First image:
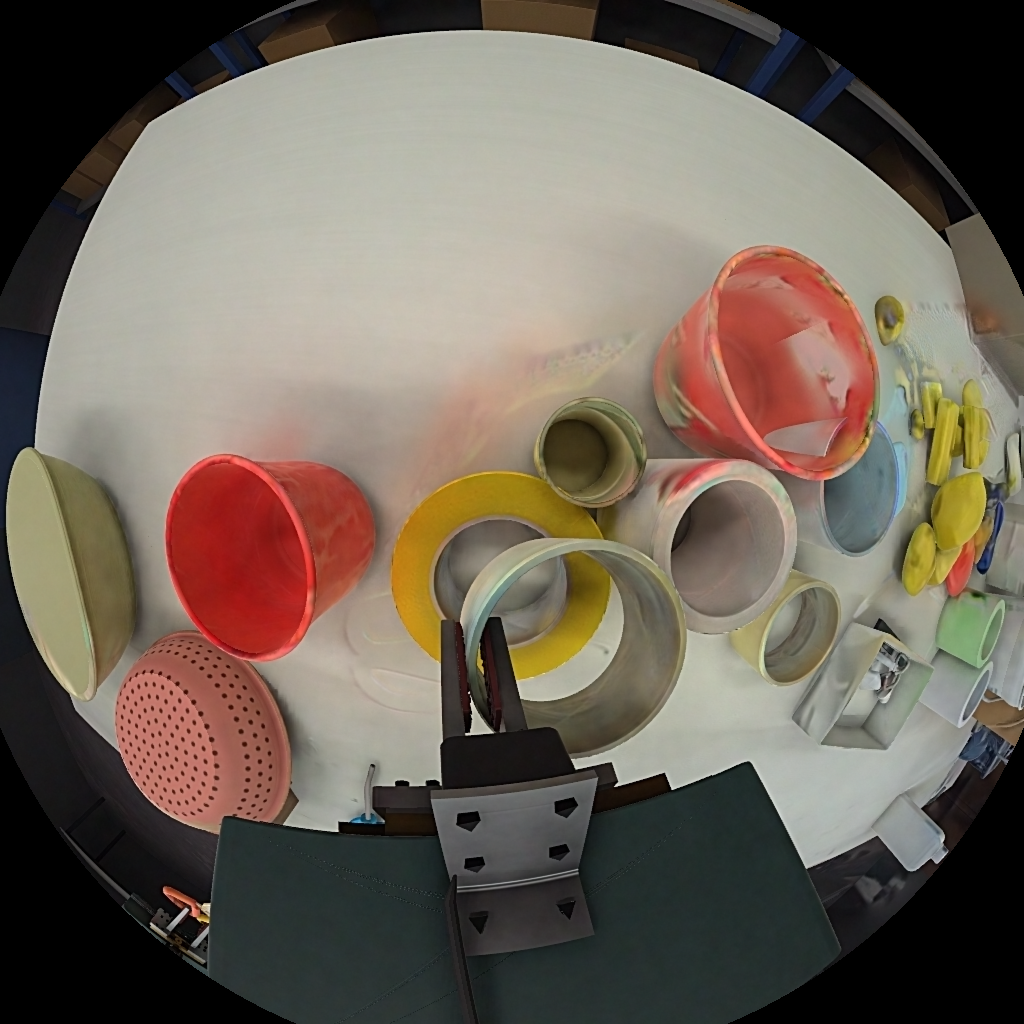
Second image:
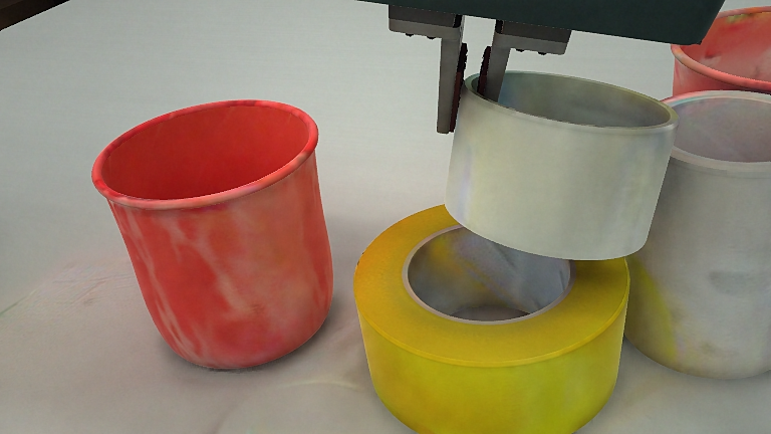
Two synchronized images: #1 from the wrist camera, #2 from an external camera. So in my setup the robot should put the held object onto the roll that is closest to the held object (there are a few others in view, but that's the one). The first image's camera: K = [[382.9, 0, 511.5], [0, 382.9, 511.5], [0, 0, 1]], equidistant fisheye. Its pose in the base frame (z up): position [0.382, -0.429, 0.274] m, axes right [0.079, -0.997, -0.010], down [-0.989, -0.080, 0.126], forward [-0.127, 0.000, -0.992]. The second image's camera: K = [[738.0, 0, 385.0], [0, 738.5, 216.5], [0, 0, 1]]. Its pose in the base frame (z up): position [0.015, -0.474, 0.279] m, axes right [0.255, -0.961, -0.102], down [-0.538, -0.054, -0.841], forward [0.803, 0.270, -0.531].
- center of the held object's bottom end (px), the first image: [550, 627]
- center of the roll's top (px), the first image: [499, 586]
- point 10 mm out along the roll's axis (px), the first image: [499, 591]
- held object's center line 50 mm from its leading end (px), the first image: [584, 656]
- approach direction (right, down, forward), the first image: [0.01, -0.13, 0.99]
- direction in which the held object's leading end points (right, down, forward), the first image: [-0.17, 0.06, 0.98]
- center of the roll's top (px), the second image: [487, 267]
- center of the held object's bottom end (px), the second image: [543, 213]
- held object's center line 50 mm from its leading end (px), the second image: [566, 106]
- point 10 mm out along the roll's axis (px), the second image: [487, 251]
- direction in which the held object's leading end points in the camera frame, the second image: [-0.11, 0.91, 0.40]
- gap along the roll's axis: 38.3 mm
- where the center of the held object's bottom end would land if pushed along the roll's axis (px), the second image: [542, 280]
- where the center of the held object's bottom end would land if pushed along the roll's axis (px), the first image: [544, 600]
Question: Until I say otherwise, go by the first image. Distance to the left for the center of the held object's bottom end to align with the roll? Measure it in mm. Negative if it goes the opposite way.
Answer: 26.3
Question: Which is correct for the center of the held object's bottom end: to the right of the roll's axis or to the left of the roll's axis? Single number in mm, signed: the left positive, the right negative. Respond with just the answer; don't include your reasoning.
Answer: -26.3
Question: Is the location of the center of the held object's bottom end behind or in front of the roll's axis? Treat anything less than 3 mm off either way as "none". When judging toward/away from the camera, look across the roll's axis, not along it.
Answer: behind
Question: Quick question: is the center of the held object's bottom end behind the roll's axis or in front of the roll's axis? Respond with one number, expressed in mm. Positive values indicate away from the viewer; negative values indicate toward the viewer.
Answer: 10.8
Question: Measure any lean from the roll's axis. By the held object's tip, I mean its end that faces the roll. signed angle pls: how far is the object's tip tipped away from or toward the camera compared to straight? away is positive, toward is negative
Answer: +10°
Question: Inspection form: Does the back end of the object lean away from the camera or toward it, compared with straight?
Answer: The back end leans 10° toward the camera.
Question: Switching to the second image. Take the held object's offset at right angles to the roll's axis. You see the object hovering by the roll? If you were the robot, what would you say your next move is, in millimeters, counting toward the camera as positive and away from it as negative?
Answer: -10.5 mm
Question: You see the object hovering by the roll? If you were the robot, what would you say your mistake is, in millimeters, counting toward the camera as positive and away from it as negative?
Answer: +10.5 mm
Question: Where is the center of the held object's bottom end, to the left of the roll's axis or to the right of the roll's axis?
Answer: right
